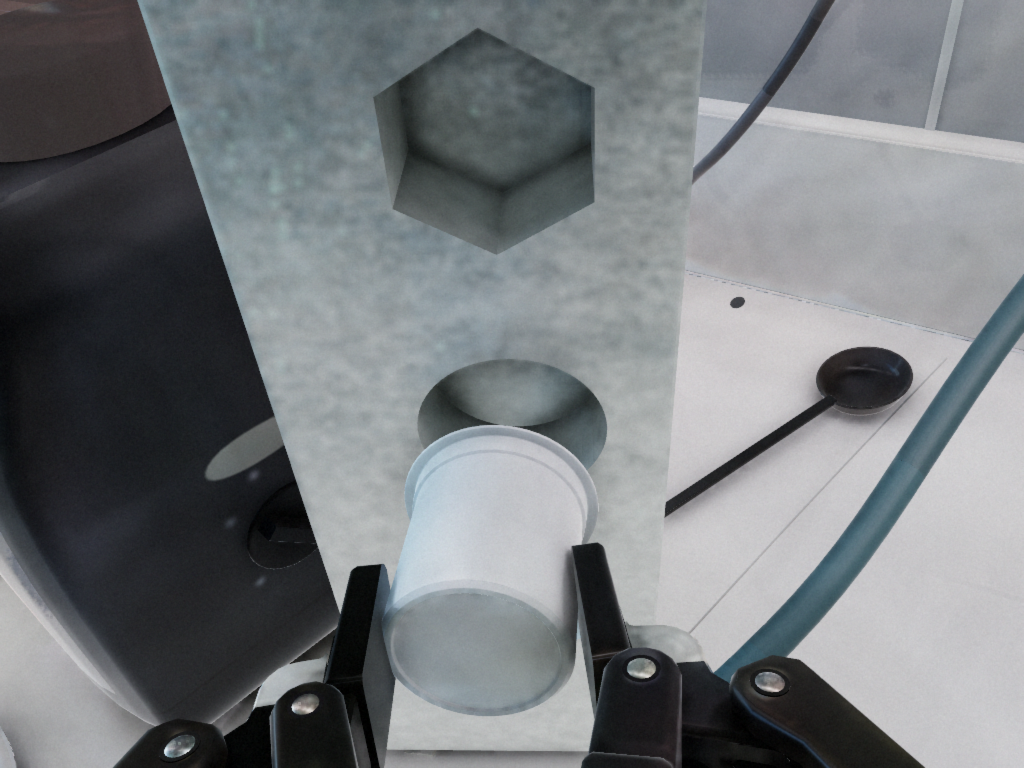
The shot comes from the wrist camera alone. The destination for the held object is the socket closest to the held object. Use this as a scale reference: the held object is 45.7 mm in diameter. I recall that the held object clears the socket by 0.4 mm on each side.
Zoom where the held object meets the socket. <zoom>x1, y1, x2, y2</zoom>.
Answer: <zoom>200, 200, 760, 760</zoom>
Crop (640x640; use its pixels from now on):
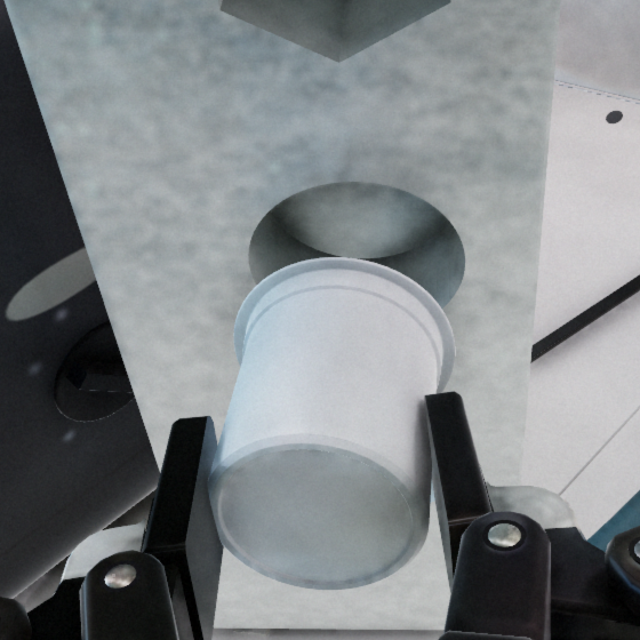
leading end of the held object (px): [344, 344]
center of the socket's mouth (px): [356, 264]
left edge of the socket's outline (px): [248, 258]
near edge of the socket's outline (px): [361, 181]
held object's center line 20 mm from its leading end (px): [333, 412]
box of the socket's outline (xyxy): [248, 181, 465, 336]
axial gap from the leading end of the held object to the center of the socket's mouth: 17.2 mm
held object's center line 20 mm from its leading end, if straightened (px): [339, 424]
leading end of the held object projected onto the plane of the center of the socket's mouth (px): [348, 284]
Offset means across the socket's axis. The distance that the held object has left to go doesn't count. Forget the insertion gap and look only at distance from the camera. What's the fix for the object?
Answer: Move it toward the camera.
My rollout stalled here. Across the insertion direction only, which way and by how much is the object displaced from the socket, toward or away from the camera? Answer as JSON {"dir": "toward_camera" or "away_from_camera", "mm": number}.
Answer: {"dir": "away_from_camera", "mm": 6.5}
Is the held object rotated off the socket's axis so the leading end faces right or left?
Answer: right
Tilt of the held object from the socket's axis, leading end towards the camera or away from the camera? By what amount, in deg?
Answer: 9° away
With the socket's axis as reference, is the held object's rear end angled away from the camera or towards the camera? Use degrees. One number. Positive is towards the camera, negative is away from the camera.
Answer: +9
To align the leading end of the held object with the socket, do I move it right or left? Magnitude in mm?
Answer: 1.6 mm right
